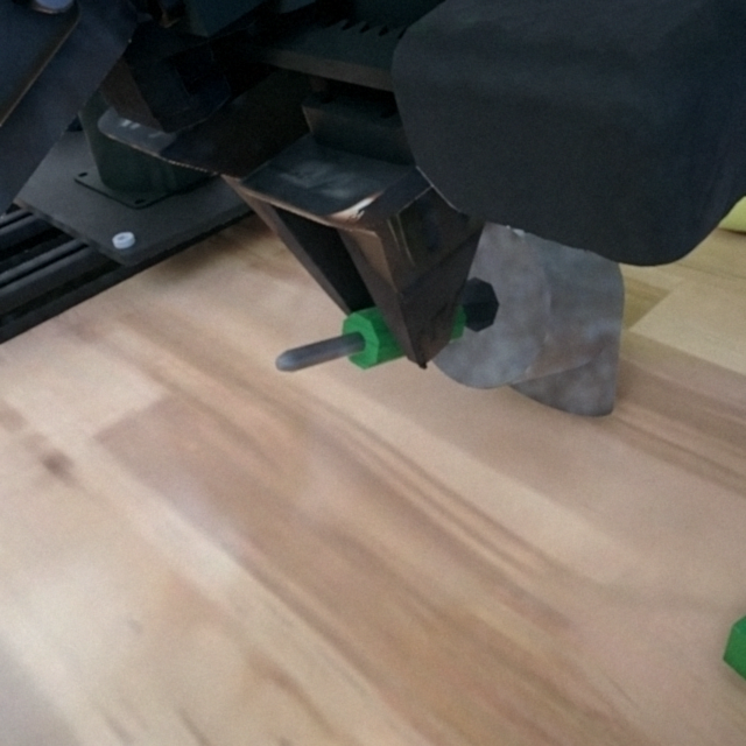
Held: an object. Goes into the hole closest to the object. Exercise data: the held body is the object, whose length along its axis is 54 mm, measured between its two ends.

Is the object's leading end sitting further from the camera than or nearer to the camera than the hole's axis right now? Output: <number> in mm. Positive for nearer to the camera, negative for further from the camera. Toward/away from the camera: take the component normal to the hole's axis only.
+3.4

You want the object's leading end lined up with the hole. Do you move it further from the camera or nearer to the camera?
further

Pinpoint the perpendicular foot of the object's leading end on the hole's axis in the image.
(435, 309)

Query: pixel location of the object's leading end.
(446, 316)

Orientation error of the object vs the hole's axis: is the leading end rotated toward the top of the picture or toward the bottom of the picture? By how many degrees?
up, 6°

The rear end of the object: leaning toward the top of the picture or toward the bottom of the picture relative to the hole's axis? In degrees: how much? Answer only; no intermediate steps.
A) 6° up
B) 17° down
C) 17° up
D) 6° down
D

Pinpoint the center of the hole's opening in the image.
(475, 304)

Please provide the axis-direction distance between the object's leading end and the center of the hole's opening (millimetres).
18.2 mm

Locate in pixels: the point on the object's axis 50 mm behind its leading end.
(293, 360)

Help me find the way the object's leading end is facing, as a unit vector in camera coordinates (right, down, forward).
[0.73, -0.24, 0.64]

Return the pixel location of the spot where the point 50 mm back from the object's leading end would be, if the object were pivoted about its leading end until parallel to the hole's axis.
(304, 335)

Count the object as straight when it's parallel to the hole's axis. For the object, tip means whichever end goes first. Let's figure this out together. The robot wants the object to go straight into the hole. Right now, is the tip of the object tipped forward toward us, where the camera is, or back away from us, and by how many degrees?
Forward toward us, 6 degrees.

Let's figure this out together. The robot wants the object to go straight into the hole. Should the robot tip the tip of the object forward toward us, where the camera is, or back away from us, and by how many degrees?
Back away from us, 6 degrees.

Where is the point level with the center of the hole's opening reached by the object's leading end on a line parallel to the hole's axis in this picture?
(486, 311)
